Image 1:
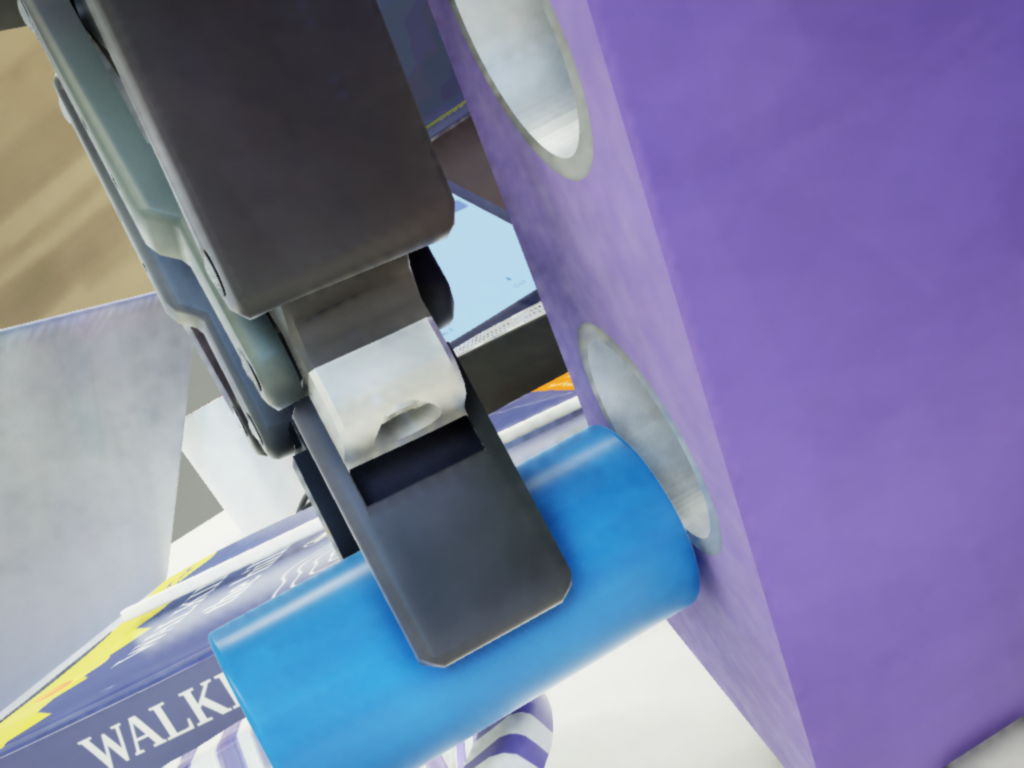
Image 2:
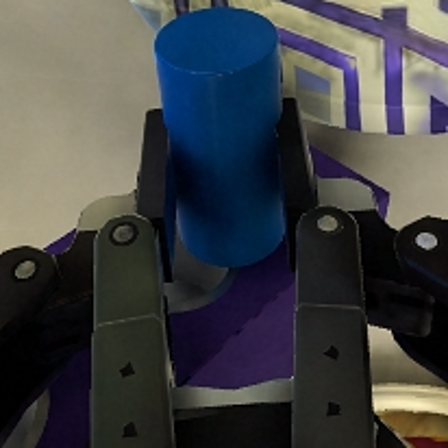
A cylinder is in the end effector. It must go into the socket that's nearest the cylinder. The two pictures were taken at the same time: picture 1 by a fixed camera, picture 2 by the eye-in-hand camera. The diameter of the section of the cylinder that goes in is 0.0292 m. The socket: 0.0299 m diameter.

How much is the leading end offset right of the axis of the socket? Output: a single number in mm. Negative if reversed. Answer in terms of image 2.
15.4
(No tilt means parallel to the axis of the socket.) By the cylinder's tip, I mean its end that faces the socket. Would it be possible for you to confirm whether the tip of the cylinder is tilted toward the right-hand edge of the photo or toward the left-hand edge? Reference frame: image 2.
It is tilted toward the right-hand edge.
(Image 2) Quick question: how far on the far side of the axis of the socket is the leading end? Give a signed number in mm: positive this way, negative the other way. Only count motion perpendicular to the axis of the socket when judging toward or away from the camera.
8.4
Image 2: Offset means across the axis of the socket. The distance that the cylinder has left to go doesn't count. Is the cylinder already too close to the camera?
No
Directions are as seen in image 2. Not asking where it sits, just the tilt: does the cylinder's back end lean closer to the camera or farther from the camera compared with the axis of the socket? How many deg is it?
Closer, 0.3 degrees
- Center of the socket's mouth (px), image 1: (646, 439)
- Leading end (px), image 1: (641, 512)
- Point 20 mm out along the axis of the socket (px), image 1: (515, 514)
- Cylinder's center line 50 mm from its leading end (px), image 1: (330, 693)
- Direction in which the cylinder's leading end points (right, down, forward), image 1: [0.85, -0.45, 0.26]
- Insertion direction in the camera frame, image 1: [0.86, -0.48, 0.15]
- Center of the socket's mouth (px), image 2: (173, 254)
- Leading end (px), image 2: (232, 225)
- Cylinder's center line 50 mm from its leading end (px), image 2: (218, 73)
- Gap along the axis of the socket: 2.5 mm
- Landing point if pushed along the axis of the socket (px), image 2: (232, 232)
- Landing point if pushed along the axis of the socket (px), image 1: (656, 503)
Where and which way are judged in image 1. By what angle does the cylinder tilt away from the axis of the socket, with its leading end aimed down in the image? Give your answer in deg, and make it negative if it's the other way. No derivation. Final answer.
0.2
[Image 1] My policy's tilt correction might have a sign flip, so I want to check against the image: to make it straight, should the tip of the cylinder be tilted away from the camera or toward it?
The tip should be tilted toward the camera.
